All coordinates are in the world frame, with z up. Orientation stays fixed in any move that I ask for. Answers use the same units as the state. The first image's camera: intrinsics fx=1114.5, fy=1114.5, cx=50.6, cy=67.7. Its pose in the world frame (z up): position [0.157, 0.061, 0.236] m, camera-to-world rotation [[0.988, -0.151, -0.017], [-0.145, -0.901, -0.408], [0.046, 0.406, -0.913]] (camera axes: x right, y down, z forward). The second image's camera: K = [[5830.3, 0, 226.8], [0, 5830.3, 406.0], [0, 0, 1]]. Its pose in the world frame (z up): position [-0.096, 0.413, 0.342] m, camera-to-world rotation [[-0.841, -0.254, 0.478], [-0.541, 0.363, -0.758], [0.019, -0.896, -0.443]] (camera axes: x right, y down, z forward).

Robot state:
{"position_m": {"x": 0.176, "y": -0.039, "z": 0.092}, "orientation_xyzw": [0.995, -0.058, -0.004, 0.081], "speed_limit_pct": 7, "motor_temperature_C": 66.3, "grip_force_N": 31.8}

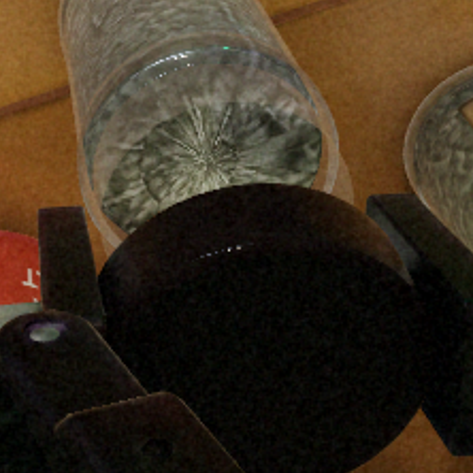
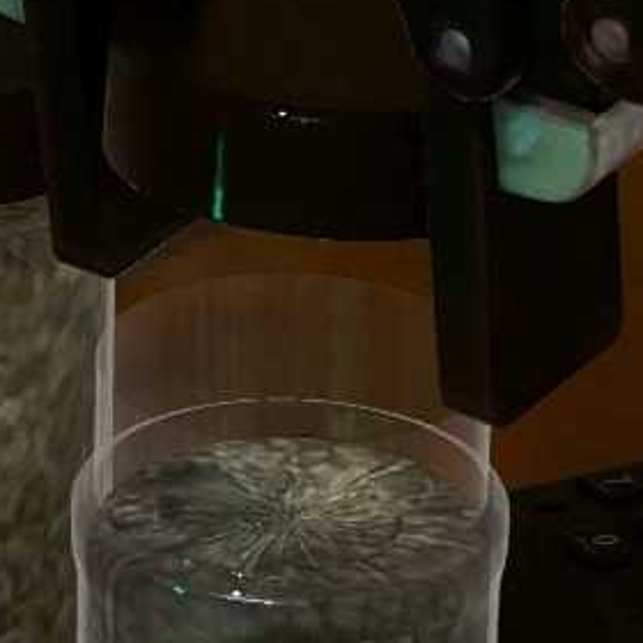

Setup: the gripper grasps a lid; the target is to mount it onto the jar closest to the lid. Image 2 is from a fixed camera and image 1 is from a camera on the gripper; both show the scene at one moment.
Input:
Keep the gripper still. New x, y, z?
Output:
{"x": 0.176, "y": -0.039, "z": 0.092}

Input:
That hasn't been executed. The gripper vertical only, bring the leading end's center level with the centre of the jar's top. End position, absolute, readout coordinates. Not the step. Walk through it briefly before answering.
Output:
Now at {"x": 0.176, "y": -0.039, "z": 0.092}
Move by {"x": 0.000, "y": 0.000, "z": -0.036}
x: 0.176 + 0.000 = 0.176
y: -0.039 + 0.000 = -0.039
z: 0.092 - 0.036 = 0.056
=> {"x": 0.176, "y": -0.039, "z": 0.056}
